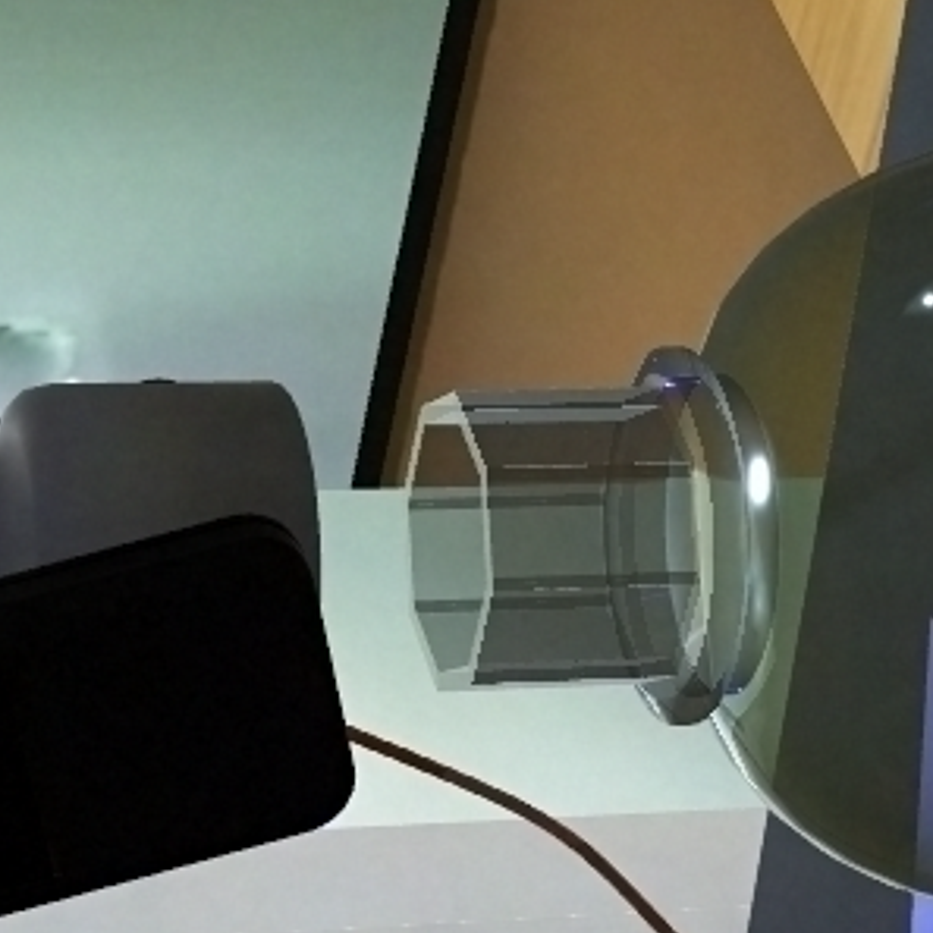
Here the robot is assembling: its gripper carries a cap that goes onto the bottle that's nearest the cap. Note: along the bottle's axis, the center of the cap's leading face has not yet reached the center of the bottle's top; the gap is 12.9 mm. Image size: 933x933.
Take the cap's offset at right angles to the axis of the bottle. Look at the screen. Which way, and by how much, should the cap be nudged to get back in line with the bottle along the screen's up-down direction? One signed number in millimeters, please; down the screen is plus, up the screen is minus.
-2 mm
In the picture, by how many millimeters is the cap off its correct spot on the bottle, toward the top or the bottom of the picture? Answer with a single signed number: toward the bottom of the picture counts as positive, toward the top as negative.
+2 mm
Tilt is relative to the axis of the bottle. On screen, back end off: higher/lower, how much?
Higher, 2°
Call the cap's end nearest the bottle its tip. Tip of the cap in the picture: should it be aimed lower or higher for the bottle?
higher
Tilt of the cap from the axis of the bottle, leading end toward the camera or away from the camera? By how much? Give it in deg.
toward, 1°
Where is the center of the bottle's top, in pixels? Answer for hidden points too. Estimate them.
(445,542)
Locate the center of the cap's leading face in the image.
(274,576)
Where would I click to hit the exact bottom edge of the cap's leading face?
(275,770)
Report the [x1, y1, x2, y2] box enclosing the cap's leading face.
[231, 382, 322, 769]
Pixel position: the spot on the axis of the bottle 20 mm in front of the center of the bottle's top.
(177,550)
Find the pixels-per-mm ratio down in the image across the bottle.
13.8
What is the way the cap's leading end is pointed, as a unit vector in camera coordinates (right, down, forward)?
[0.96, -0.01, 0.28]
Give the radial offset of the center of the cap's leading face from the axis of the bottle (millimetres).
2 mm
